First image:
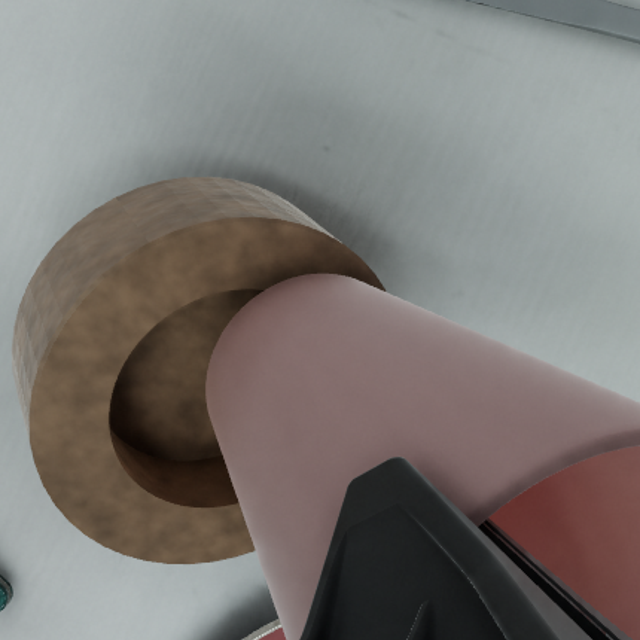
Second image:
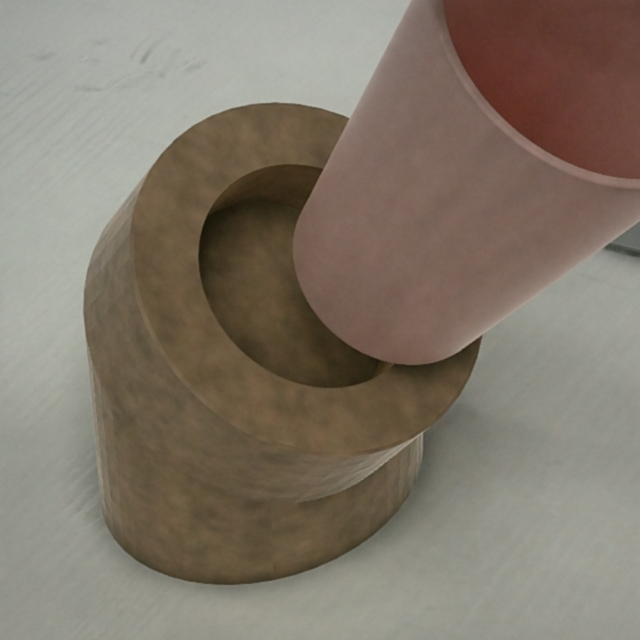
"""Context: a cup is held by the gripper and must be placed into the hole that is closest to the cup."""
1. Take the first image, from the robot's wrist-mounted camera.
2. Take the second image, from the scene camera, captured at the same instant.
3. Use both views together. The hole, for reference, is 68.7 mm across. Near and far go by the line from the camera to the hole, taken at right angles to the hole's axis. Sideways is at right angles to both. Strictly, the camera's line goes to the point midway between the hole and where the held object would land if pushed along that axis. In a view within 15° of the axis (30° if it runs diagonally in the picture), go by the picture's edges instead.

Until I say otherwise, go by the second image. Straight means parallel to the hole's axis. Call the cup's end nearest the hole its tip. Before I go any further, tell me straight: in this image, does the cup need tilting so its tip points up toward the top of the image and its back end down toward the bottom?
Yes
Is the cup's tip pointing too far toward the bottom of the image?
Yes
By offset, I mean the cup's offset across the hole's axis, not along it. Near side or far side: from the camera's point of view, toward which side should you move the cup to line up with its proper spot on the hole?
Near side
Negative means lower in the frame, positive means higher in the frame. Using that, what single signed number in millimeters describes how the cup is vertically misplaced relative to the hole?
-14.7 mm
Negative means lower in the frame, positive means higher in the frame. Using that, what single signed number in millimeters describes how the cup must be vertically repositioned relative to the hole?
+14.7 mm
